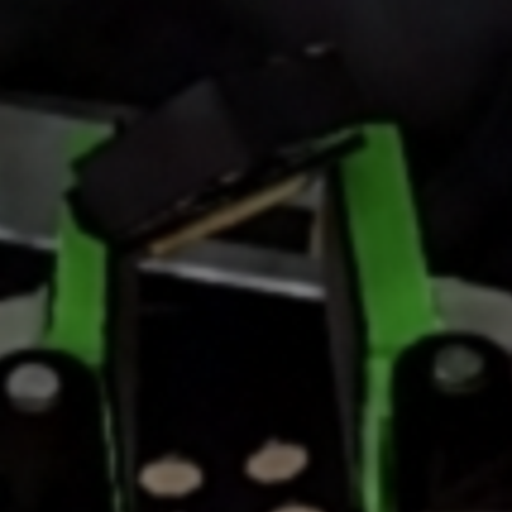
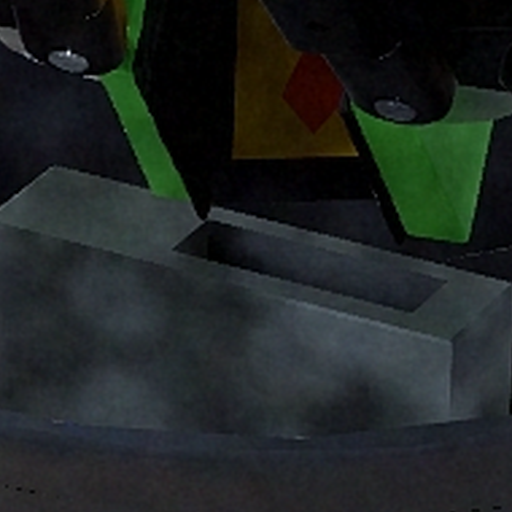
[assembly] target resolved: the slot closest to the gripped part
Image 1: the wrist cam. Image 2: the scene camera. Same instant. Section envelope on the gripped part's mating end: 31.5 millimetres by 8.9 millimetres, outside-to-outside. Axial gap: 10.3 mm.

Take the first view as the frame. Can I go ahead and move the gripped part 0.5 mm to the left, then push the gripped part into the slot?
Not yet. That move goes the wrong way. Twist the gripped part 35.1° clockwise, as seen from its tail end. Move the gripped part 0.5 mm to the right. Then push it straight in.

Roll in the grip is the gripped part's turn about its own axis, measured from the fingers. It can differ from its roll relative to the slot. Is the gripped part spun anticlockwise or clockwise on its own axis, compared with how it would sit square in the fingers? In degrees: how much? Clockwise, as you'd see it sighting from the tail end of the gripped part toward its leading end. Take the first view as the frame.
Anticlockwise, 22.9°
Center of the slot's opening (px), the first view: (213, 205)
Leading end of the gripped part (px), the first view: (210, 200)
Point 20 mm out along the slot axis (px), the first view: (215, 191)
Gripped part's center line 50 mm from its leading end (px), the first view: (221, 145)
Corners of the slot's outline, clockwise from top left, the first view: (103, 149), (336, 190), (325, 258), (89, 216)
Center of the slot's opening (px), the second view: (308, 265)
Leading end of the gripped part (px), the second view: (306, 188)
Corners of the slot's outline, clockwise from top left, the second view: (170, 250), (208, 218), (448, 280), (412, 313)
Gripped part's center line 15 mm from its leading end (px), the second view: (311, 73)
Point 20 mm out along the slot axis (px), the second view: (313, 114)
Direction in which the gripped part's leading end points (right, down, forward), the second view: [-0.03, 0.87, 0.48]
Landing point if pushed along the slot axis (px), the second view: (303, 265)
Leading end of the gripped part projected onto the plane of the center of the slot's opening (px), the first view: (209, 206)

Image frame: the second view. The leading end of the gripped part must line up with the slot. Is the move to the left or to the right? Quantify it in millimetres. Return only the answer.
Right, 0.6 mm

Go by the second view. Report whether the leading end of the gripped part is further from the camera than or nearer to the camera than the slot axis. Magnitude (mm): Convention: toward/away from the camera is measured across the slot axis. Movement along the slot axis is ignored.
Nearer, 0.1 mm
